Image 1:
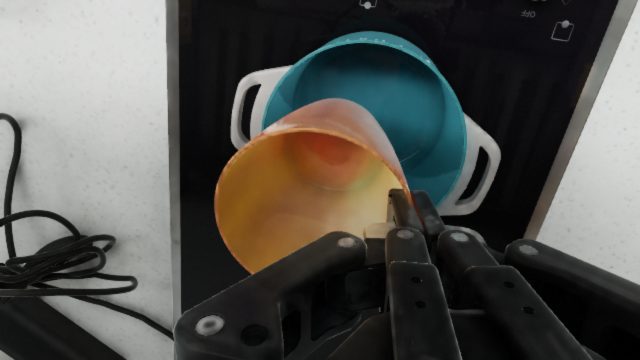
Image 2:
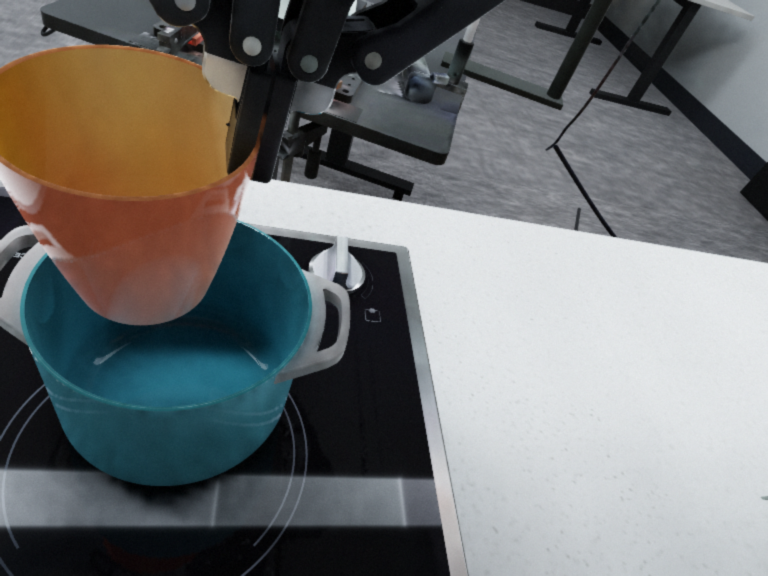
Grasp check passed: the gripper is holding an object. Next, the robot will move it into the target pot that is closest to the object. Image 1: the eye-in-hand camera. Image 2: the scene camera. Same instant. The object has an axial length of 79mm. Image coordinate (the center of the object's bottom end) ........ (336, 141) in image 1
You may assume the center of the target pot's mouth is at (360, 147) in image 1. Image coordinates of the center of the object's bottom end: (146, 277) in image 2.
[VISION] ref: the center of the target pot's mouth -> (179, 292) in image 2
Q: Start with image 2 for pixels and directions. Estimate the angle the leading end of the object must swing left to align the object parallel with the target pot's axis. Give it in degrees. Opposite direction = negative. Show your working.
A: Leading end at (146, 277)
50 mm back along its center line: (136, 185)
If it were straight, that would be at (139, 178)
The difference has a component of 2.6 px left
At about 3.17 px/mm, that's 2.6 / 3.17 = 0.8 mm
Its tail end leans asin(0.8 / 50) = 1° that way, so its leading end points right
Answer: 1
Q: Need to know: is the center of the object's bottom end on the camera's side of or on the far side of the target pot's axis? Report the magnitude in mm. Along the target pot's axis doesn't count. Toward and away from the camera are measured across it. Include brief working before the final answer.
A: Image 2: leading end at (146, 277), target pot at (179, 292)
Image 1: leading end at (336, 141), target pot at (360, 147)
Let g be the gap along the axis, d the offset away from image 2's camera, and s the offset to the right in image 2
s ≈ -12.6 mm
In image 2 it looks 6.2 mm out along the axis: 0.68 g + 0.73 d + 0.03 s = 6.2
In image 1 it looks -0.5 mm out along the axis: 0.35 g - 0.92 d - 0.2 s = -0.5
Solving: g = 4.4 mm, d = 4.9 mm
Answer: 4.9 mm to the far side
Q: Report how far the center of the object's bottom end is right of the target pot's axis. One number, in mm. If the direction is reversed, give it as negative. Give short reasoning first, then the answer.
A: Leading end at (146, 277), target pot at (179, 292)
Gap along the axis ≈ 4.3 mm
Pushed straight in, it lands at (147, 284)
Its miss has a component of 32.1 px left
Scale that way ≈ 2.55 px/mm
Offset = 32.1 / 2.55 = 12.6 mm
Answer: -12.6
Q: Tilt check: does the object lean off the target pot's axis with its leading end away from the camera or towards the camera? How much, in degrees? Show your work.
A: If it were straight, the object would be seen about 44° from end-on
It's seen about 40° from end-on
Its tail end leans 44 - 40 = 4° towards the camera, so its leading end points away from the camera
Answer: 4° away
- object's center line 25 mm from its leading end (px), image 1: (330, 162)
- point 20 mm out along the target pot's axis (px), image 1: (357, 160)
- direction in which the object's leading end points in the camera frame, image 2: [-0.27, 0.63, 0.73]
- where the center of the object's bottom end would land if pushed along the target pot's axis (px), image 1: (337, 139)
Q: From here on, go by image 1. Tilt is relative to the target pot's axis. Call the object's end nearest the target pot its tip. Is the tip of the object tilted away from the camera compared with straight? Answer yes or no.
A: no
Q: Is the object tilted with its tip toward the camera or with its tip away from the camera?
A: It's tilted 4° with its tip toward the camera.
